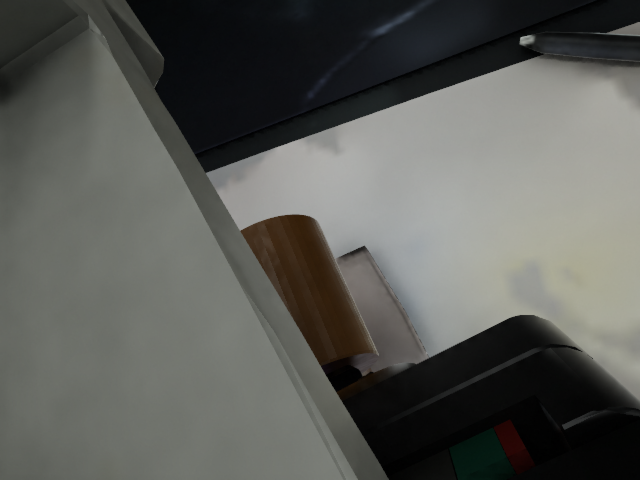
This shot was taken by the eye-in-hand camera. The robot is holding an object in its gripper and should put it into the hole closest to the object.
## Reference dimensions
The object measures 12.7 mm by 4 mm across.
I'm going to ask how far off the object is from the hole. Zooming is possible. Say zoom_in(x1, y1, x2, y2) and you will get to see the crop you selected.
zoom_in(220, 250, 410, 440)
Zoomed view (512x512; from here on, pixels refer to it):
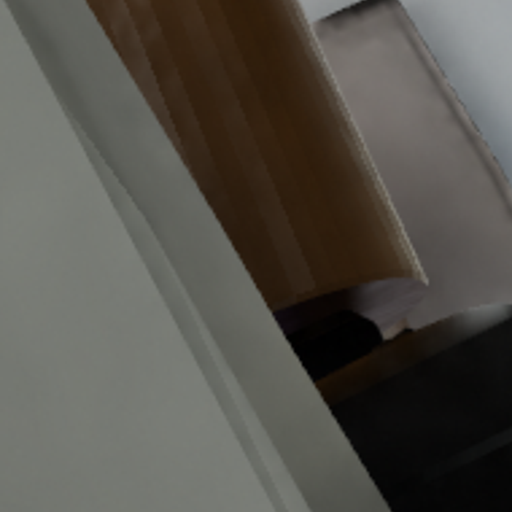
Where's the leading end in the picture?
(309, 340)
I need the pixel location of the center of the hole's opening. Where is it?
(273, 354)
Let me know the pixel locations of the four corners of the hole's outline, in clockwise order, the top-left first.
(173, 390), (345, 307), (369, 319), (206, 397)
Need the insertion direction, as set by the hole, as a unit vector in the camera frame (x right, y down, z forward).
[-0.37, -0.83, 0.42]
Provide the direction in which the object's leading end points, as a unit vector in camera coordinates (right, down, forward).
[-0.40, -0.84, 0.38]
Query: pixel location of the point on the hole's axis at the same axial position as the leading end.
(275, 359)
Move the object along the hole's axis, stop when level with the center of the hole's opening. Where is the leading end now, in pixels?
(307, 335)
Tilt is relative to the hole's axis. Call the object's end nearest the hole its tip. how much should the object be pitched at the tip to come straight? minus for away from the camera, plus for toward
-2.9°
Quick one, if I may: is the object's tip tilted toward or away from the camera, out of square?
Toward
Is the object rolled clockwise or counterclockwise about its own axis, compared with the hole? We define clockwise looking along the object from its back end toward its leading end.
Clockwise
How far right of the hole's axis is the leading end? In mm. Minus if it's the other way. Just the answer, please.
3.6
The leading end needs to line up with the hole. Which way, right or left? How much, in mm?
Left, 3.6 mm
